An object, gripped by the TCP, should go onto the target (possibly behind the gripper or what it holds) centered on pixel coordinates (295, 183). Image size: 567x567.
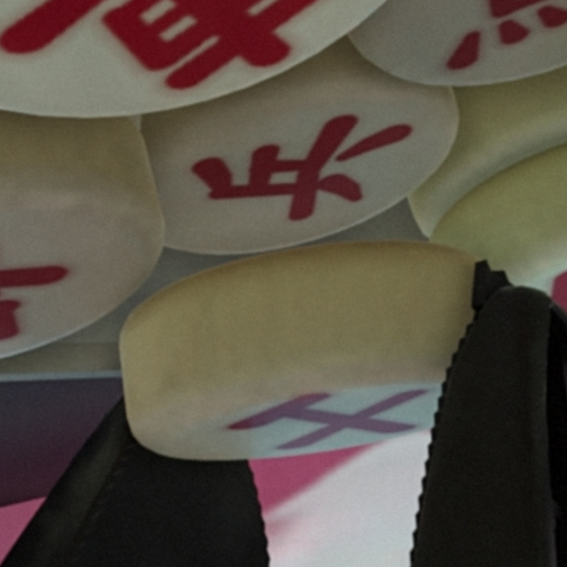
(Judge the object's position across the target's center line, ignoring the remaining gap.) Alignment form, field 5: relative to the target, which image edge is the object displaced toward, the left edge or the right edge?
Left edge

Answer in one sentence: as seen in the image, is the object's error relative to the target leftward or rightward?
Its error is leftward.

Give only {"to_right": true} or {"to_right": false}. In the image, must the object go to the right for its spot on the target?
{"to_right": true}

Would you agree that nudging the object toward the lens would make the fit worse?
Yes

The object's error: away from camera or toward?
Toward the camera.

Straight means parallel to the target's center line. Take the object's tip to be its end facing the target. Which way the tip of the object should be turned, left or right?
It should be turned to the left.

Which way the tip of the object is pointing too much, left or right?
It points too much to the right.

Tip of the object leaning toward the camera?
Yes

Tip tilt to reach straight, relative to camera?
5° away from the camera.

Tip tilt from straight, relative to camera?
5° toward the camera.
